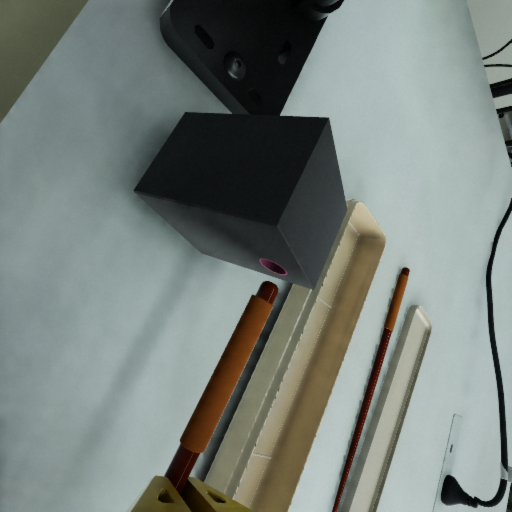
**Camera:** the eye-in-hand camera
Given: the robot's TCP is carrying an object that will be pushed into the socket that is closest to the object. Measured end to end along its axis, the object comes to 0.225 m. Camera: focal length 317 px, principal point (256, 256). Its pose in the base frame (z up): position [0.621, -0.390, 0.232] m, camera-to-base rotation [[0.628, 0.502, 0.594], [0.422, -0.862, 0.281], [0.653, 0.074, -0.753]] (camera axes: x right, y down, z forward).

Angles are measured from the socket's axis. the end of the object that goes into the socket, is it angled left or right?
right

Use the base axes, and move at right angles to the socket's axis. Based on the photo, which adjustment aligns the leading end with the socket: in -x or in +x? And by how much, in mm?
+x, 0.3 mm

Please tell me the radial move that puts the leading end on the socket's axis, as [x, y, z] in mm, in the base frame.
[0.3, 0.0, -3.5]

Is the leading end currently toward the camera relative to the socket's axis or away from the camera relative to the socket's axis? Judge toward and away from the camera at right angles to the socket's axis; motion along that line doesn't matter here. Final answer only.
toward

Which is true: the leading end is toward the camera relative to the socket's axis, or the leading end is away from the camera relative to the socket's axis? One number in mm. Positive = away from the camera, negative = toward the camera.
-2.8

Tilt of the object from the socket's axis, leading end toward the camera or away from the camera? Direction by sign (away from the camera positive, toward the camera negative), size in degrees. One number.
-1

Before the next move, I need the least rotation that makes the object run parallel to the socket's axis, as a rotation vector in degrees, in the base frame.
[-2, 0, 1]
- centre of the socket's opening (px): (273, 267)
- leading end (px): (272, 283)
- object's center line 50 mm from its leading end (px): (206, 414)
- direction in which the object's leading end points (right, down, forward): [0.45, -0.85, 0.27]
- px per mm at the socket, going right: 2.6
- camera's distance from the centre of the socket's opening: 12.4 cm
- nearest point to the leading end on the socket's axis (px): (266, 282)
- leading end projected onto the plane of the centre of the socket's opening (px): (279, 267)
